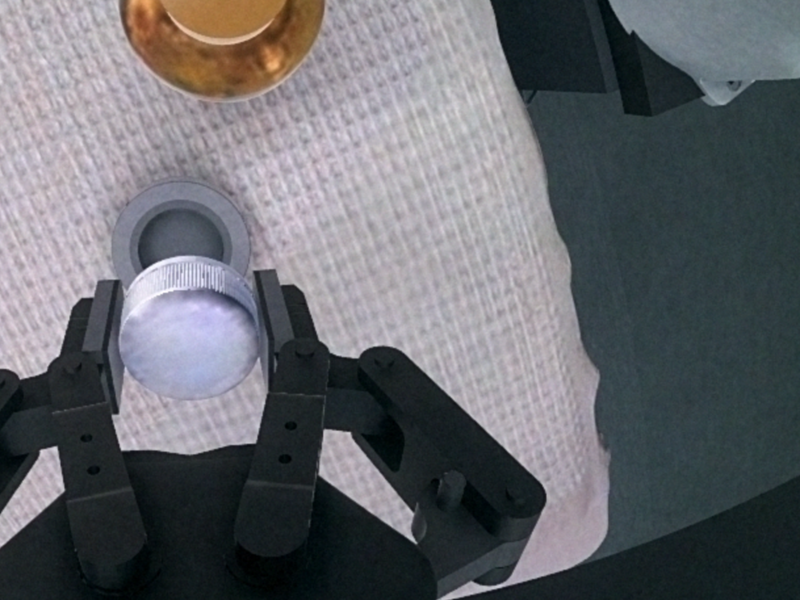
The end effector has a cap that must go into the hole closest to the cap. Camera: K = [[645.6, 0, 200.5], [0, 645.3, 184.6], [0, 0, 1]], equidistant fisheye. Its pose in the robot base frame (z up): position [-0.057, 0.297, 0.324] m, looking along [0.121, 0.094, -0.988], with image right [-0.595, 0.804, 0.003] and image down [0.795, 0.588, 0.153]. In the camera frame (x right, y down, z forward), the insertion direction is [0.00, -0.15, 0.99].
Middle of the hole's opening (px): [180, 250]
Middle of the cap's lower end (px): [190, 314]
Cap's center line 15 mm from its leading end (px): [189, 343]
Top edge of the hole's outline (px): [180, 208]
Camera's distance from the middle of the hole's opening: 31.6 cm
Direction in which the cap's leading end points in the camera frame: [-0.01, -0.37, 0.93]
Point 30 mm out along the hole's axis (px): [178, 267]
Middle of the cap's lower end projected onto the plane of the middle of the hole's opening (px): [193, 225]
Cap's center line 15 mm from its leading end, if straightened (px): [189, 332]

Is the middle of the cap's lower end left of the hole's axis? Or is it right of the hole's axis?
Right

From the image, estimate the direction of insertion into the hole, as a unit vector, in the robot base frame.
[0.00, 0.00, -1.00]

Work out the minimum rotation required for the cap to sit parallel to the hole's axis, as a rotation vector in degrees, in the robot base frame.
[8, -10, 0]

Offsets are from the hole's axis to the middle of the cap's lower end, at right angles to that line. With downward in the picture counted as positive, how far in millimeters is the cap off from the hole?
-12.6 mm

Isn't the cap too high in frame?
Yes

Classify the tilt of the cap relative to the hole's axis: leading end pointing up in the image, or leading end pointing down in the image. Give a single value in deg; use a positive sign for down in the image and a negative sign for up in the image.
-13

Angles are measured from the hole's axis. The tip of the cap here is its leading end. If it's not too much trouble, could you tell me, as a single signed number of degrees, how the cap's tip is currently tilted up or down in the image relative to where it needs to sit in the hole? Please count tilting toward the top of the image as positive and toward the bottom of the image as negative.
+13°

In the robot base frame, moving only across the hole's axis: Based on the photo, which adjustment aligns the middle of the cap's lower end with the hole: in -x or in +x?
+x
